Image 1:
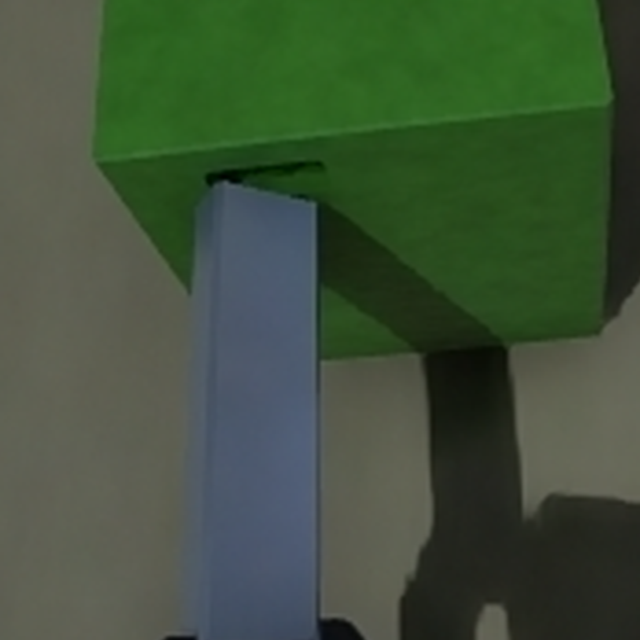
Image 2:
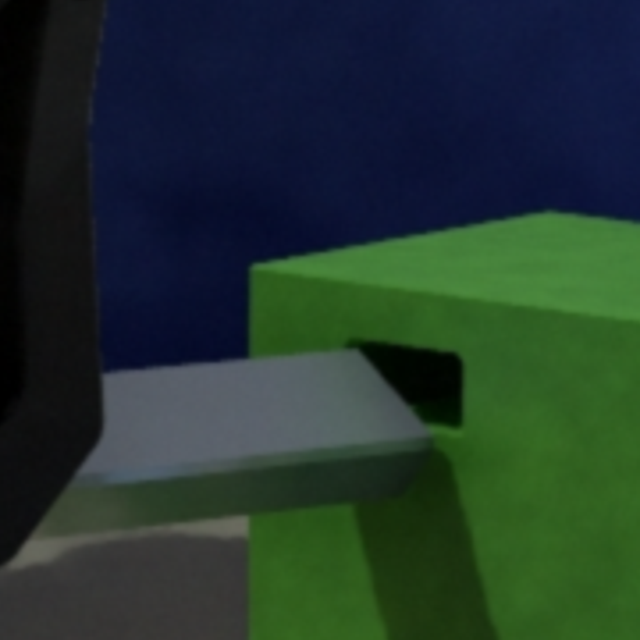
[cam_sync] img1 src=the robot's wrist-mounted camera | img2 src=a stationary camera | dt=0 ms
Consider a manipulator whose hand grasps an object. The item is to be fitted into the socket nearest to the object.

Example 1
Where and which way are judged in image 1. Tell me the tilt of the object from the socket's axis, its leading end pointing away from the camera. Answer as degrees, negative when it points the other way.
3
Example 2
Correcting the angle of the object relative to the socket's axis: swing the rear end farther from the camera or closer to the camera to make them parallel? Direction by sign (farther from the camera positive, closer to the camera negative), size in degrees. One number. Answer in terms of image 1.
3
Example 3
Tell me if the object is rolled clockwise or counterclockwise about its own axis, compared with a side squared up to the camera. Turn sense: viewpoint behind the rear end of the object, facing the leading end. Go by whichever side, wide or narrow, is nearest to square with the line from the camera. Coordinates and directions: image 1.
clockwise
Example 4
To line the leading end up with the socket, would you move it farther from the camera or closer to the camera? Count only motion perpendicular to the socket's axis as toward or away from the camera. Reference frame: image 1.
closer
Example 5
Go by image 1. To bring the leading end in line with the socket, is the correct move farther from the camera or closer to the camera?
closer
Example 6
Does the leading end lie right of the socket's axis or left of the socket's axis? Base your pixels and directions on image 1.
left
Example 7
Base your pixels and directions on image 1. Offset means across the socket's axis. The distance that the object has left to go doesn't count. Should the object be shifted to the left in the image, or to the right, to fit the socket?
It should be shifted to the right.
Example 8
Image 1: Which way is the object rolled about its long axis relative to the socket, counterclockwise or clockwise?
clockwise
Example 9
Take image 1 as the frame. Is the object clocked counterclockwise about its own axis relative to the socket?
no
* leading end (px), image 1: (258, 205)
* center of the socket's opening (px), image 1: (268, 181)
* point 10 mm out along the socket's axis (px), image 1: (269, 271)
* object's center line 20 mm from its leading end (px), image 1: (255, 384)
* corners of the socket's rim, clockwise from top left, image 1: (201, 173), (322, 159), (334, 190), (218, 203)
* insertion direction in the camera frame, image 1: [0.00, -0.91, 0.42]
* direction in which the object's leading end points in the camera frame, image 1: [0.02, -0.88, 0.47]
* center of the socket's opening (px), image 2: (403, 387)
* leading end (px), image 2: (377, 420)
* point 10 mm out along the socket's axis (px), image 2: (322, 403)
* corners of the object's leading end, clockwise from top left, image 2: (352, 343), (439, 441), (402, 497), (315, 398)
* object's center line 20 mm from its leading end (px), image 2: (214, 437)
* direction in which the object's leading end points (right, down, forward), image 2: [0.64, -0.08, 0.76]
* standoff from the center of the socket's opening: 1.2 mm
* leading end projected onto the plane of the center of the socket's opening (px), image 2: (386, 418)
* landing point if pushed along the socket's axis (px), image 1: (258, 195)
